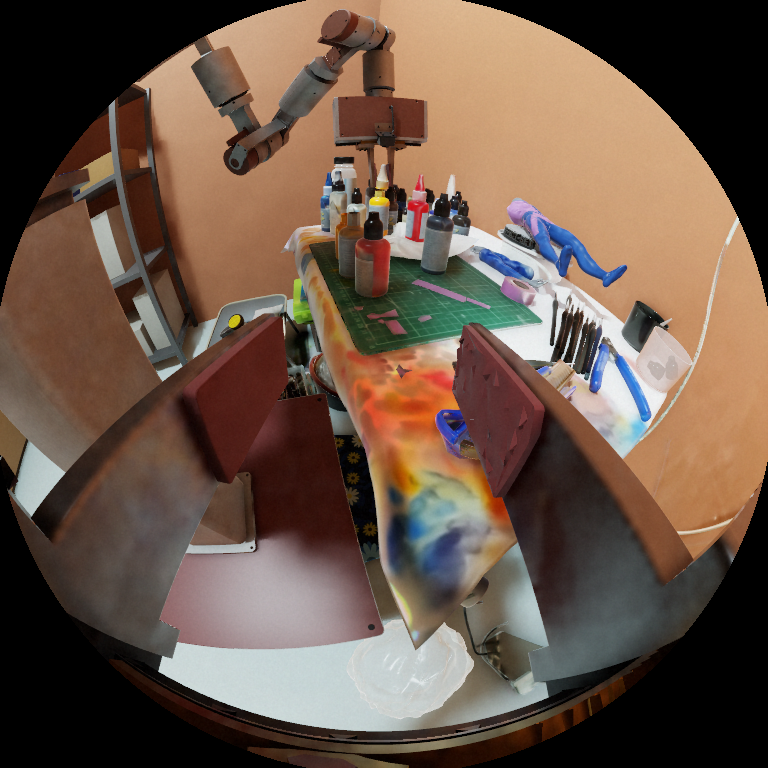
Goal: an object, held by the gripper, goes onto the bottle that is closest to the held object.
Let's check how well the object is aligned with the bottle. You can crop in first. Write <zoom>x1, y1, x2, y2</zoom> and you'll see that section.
<zoom>330, 110, 430, 210</zoom>
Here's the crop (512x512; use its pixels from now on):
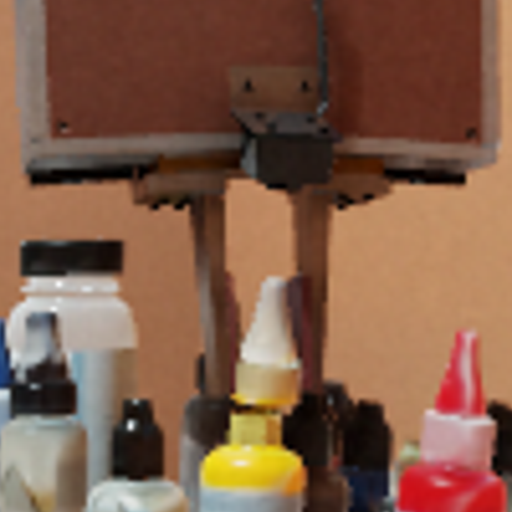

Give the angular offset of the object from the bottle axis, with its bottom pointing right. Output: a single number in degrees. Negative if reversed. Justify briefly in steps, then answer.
Bottom at (264, 399)
30 mm back along its center line: (271, 319)
If it were straight, that would be at (269, 318)
The difference has a component of 2.6 px right
At about 3.03 px/mm, that's 2.6 / 3.03 = 0.9 mm
Its back end leans asin(0.9 / 30) = 2° that way, so its bottom points left
Answer: -2
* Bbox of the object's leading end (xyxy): [230, 391, 297, 407]
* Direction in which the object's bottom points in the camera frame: [-0.09, 0.55, 0.83]
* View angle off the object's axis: 75°
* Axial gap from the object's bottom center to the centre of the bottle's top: 4.7 mm
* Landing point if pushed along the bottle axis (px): (263, 411)
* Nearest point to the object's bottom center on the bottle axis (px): (257, 401)
